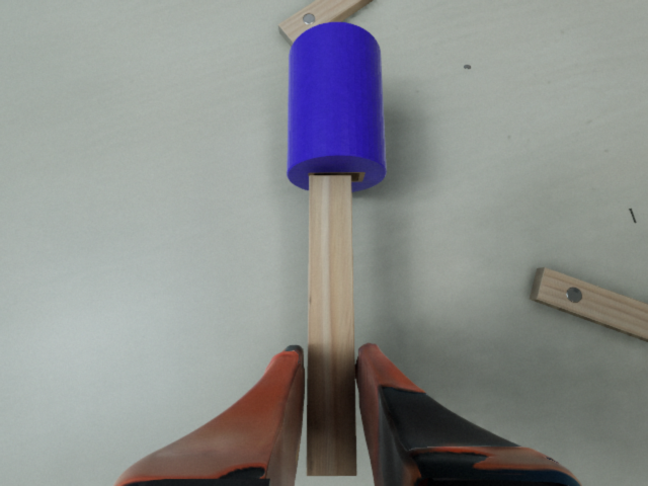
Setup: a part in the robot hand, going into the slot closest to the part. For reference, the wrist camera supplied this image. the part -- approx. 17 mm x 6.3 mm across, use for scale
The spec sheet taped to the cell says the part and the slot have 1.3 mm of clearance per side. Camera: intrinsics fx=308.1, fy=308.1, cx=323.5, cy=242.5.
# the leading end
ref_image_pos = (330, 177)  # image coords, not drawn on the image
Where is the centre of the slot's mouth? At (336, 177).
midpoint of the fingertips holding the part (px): (330, 366)
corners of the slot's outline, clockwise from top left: (313, 173), (360, 173), (358, 181), (314, 181)
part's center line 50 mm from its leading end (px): (330, 301)
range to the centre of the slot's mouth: 13.6 cm
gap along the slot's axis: 2.7 mm
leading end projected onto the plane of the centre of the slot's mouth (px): (330, 171)
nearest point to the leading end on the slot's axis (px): (336, 183)
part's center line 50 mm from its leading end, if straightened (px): (331, 301)
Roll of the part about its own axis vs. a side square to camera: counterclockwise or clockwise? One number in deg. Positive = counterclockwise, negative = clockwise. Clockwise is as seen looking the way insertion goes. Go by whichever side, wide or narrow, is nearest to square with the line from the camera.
-0.6
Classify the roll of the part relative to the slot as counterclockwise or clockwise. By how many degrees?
clockwise, 0.1 degrees
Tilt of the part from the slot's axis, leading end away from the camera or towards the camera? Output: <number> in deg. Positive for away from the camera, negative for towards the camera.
0.8
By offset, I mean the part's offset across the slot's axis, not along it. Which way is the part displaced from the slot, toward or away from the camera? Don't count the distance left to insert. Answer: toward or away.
toward
